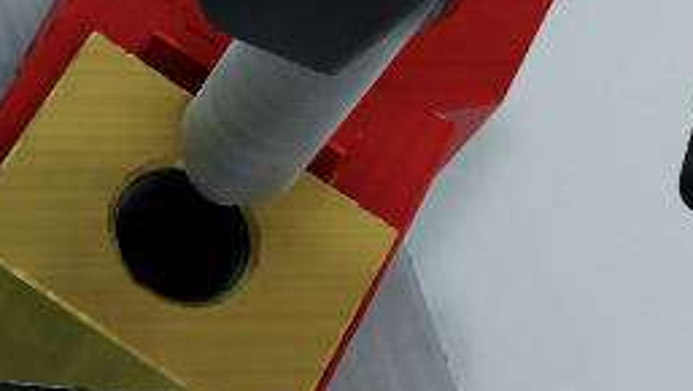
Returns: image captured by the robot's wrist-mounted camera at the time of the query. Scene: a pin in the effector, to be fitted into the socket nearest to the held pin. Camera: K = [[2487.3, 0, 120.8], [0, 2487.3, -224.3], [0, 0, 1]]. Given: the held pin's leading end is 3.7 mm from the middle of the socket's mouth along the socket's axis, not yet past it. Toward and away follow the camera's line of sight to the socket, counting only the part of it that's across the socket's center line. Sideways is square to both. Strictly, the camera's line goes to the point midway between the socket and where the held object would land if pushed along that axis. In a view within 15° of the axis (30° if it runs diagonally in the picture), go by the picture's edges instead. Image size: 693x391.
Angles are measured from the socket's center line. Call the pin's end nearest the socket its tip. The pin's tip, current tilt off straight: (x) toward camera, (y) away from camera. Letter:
y
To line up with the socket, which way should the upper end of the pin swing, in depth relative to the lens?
Away from the lens
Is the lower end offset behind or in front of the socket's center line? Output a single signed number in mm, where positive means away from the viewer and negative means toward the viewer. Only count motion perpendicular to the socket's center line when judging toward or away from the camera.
3.2
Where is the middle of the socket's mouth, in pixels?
(183, 232)
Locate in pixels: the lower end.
(223, 168)
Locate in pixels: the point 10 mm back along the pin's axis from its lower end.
(273, 100)
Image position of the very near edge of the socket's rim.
(147, 282)
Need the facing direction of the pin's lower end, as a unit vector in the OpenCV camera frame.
[-0.27, 0.53, 0.80]
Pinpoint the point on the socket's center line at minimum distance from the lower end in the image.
(202, 208)
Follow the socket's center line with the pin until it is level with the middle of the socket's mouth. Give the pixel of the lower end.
(204, 193)
